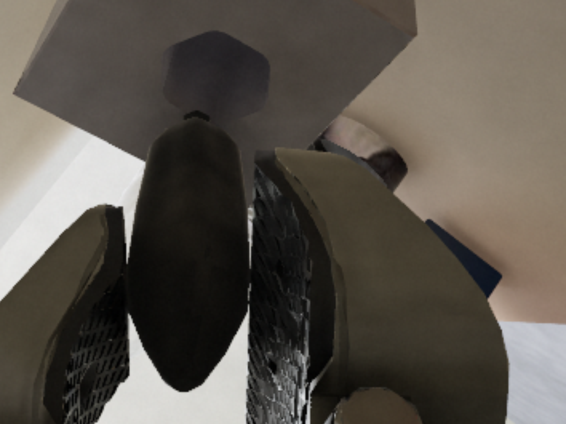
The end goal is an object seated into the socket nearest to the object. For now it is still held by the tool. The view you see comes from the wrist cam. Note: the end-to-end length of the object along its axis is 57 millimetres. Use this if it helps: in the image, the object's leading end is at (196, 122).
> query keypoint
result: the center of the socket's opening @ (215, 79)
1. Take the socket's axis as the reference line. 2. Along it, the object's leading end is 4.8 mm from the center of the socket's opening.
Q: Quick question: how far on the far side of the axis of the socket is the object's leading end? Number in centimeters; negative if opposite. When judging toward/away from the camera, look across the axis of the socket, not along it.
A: 0.7

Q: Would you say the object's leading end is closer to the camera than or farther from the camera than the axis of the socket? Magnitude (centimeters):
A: 0.7 cm farther

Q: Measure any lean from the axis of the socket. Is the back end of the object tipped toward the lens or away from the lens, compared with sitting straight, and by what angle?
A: Toward the lens, 5°

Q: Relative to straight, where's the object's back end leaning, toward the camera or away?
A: It's leaning toward the camera.

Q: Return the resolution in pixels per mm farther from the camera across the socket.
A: 4.3

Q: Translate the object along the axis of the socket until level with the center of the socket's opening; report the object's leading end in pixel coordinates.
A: (200, 106)

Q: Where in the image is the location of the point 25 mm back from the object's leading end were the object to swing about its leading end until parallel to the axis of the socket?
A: (175, 223)
